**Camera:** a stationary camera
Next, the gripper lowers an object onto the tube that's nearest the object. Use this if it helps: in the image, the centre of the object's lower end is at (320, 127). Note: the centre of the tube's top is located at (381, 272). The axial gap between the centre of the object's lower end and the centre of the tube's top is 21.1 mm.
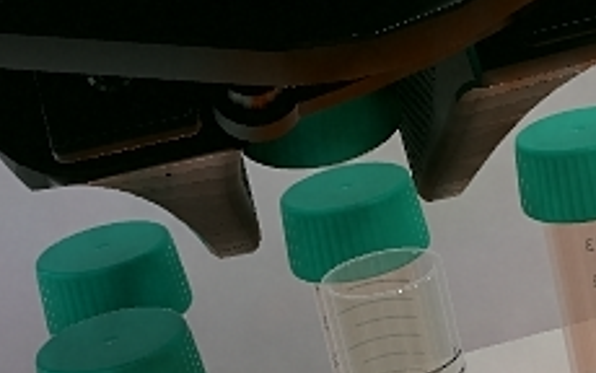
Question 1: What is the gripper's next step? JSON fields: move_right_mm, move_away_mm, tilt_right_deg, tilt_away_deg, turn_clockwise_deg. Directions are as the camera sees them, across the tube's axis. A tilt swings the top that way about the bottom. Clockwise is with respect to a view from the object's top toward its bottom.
{"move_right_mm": 3.4, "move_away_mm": -0.1, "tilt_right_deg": -1, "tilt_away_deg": 11, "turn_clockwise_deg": 0}
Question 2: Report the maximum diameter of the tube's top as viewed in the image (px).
124
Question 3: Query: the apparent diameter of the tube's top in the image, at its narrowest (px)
45
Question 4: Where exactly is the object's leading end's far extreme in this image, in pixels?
(312, 90)
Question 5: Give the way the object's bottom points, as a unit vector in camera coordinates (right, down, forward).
[0.12, 0.82, 0.56]
